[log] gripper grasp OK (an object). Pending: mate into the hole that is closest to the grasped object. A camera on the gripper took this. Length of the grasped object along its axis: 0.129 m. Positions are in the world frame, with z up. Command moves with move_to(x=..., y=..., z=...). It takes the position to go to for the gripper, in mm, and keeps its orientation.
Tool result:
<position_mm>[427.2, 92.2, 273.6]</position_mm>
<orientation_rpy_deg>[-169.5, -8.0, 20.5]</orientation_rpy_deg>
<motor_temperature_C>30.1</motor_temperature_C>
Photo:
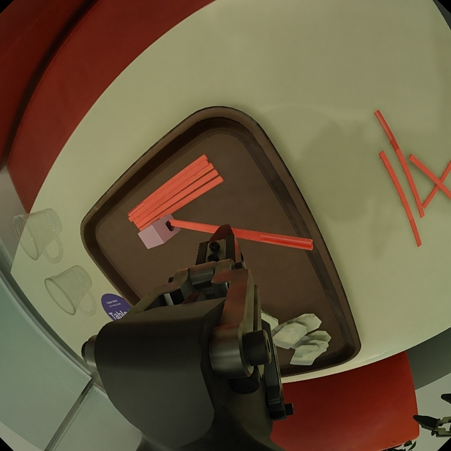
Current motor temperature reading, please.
30.1 C
